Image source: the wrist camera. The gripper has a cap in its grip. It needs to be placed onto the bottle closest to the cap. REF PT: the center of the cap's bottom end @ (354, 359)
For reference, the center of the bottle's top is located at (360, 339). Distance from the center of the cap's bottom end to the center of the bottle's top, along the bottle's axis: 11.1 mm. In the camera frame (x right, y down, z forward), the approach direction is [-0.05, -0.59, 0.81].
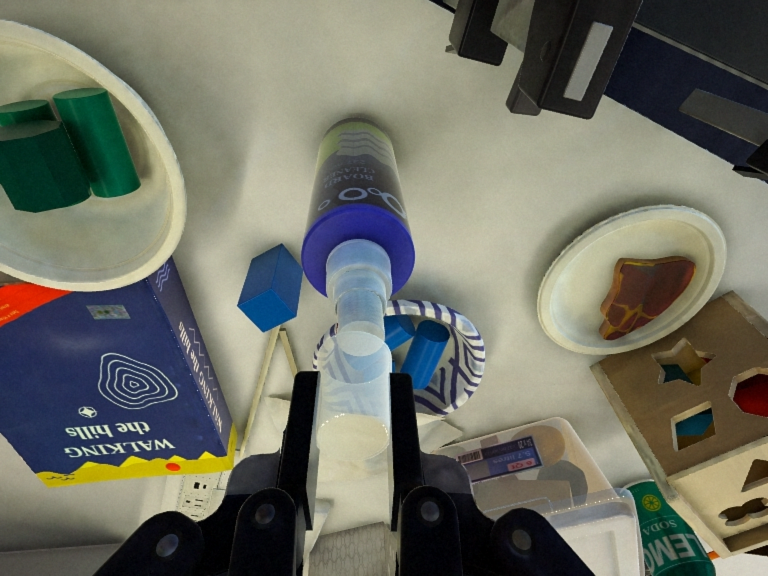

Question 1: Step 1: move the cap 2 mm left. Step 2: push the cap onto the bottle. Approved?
Not yet. That move goes the wrong way. Shift the cap 2 mm right. Then slide it straight on.
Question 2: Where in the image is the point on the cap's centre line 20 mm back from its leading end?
(353, 406)
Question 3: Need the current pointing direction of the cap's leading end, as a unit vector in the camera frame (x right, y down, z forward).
[-0.04, -0.57, 0.82]
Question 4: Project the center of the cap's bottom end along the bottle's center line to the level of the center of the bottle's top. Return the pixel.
(354, 336)
